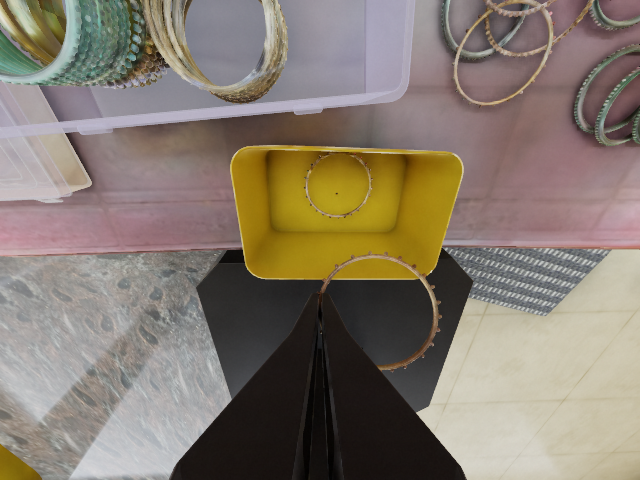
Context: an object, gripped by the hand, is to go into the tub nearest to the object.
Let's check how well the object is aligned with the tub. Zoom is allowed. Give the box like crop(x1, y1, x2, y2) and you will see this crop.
crop(180, 50, 560, 430)
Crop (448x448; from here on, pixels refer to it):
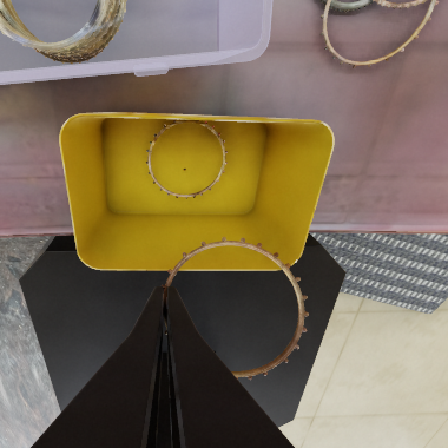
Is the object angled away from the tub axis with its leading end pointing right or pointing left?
Right
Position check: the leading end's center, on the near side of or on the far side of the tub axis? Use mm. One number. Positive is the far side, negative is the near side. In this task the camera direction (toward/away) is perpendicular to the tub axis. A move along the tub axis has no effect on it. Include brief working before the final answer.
Leading end at (229, 307), tub at (194, 203)
Gap along the axis ≈ 45.4 mm
Pushed straight in, it lands at (210, 248)
Its miss has a component of 47.3 px to the far side
Scale that way ≈ 1.65 px/mm
Offset = 47.3 / 1.65 = 28.7 mm
Answer: 28.7
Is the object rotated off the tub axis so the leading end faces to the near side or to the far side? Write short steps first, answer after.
If it were straight, the object would be seen about 46° from end-on
It's seen about 20° from end-on
Its back end leans 46 - 20 = 26° to the near side, so its leading end points to the far side
Answer: Far side
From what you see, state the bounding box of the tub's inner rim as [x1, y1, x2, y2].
[59, 115, 338, 268]
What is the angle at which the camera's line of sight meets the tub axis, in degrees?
24
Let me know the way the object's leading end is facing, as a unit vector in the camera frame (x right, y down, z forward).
[0.19, -0.05, 0.98]
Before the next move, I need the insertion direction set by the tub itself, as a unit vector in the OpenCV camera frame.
[-0.02, -0.45, 0.89]
